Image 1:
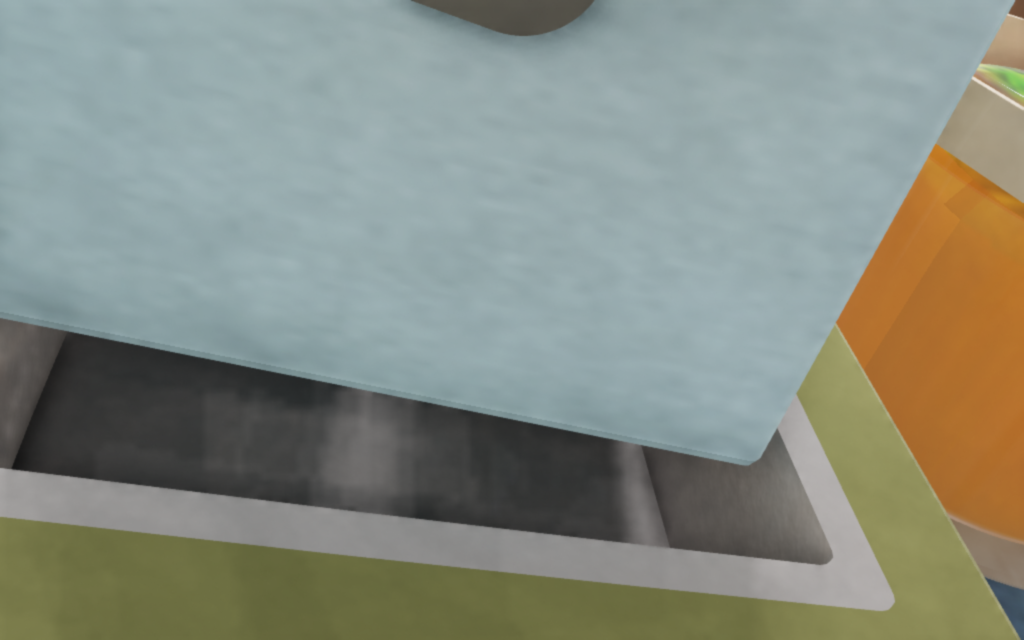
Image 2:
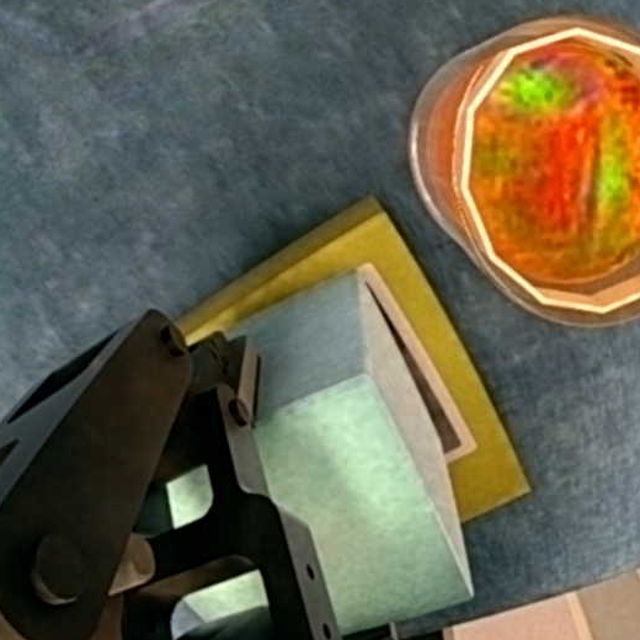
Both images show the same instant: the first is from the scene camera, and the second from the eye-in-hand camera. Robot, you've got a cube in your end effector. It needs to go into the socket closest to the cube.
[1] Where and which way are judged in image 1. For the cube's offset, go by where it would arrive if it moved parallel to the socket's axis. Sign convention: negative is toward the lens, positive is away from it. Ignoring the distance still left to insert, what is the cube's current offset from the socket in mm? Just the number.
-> 9.9
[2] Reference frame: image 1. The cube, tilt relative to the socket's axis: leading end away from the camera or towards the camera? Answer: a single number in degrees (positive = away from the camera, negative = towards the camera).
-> 0
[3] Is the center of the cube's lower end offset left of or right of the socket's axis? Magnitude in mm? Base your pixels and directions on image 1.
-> left, 3.2 mm
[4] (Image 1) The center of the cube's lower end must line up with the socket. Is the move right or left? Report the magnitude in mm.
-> right, 3.2 mm
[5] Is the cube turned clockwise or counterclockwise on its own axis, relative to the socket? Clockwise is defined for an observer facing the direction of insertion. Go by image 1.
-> clockwise
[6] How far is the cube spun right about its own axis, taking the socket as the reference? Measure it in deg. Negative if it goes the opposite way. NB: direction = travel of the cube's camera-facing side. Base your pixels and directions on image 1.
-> -5
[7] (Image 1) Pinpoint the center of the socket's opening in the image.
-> [414, 257]
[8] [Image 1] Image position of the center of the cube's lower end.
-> [400, 193]
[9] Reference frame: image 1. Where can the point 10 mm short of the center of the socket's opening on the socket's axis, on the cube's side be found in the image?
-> [435, 177]
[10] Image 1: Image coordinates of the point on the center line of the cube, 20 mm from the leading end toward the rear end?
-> [438, 26]
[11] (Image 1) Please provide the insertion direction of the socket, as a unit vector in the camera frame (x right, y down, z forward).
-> [-0.27, 0.78, 0.56]
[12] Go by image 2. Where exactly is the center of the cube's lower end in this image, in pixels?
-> [305, 401]
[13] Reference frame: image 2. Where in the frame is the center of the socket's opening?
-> [326, 418]
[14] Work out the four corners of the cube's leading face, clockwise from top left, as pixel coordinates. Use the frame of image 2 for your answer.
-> [162, 361], [355, 263], [440, 440], [266, 506]
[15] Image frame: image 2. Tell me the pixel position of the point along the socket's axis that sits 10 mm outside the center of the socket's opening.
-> [326, 433]
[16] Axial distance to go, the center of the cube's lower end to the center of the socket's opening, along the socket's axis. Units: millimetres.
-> 1.6 mm
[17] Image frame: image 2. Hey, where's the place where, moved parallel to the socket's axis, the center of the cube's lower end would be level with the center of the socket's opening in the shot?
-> [306, 398]
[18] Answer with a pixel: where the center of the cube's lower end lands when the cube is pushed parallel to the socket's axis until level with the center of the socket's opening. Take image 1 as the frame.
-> [397, 205]
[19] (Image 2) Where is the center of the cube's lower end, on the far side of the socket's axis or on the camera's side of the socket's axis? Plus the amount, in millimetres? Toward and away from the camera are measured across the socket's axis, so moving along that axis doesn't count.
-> camera's side, 7.5 mm
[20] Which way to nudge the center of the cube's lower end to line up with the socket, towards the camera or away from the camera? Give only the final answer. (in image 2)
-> away
